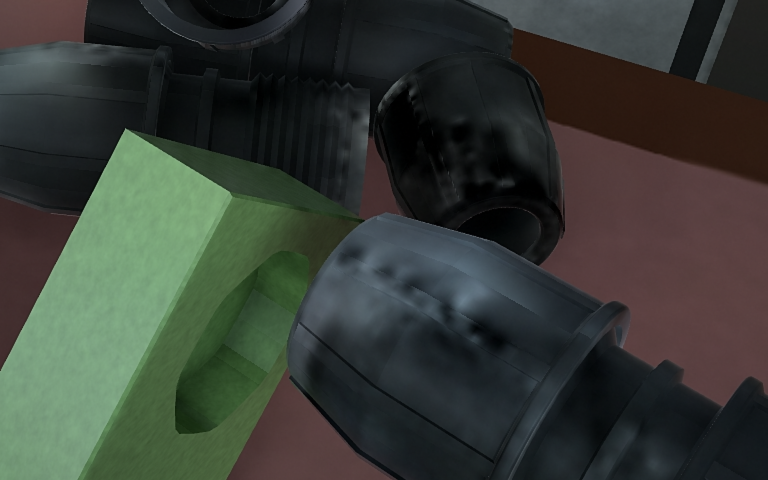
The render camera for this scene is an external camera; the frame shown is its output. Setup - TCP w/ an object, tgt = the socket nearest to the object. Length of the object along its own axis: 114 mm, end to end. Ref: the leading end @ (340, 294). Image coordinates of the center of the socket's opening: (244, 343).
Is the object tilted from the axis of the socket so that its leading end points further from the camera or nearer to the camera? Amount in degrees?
0°

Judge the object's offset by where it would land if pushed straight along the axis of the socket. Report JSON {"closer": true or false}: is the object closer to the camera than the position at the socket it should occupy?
{"closer": true}

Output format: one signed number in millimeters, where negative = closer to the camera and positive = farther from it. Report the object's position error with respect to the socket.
-18.9
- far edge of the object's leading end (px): (363, 312)
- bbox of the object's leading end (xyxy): [281, 210, 395, 378]
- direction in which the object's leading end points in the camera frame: [-0.82, -0.48, 0.32]
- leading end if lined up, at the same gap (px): (316, 390)
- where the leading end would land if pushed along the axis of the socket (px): (262, 246)
